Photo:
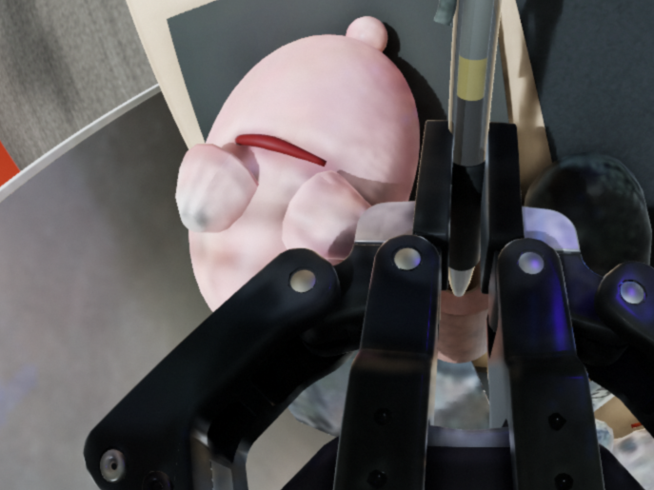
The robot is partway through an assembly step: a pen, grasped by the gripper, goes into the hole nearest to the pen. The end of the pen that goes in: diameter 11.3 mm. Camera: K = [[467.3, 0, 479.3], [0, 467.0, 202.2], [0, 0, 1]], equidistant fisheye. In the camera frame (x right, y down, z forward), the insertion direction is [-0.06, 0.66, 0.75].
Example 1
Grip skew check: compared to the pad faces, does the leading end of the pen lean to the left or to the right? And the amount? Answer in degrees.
0°
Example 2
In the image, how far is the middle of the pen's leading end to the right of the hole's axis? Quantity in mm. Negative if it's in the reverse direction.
0
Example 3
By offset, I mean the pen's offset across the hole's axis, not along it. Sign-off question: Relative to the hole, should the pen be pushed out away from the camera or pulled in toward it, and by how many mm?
Out away from the camera, 10 mm
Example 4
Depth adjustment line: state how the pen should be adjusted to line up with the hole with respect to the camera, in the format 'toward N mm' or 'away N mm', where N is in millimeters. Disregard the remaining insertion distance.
away 10 mm
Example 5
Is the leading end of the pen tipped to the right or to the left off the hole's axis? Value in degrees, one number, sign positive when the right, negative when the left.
-1
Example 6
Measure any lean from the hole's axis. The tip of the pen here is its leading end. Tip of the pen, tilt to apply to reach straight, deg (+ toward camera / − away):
-7°
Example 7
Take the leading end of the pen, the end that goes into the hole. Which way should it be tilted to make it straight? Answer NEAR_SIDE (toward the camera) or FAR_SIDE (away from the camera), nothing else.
FAR_SIDE
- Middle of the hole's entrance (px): [459, 273]
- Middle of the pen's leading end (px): [458, 292]
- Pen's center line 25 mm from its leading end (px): [462, 239]
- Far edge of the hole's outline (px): [460, 255]
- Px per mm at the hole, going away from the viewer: 2.4
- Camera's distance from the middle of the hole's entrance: 16.3 cm
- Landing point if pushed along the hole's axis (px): [458, 297]
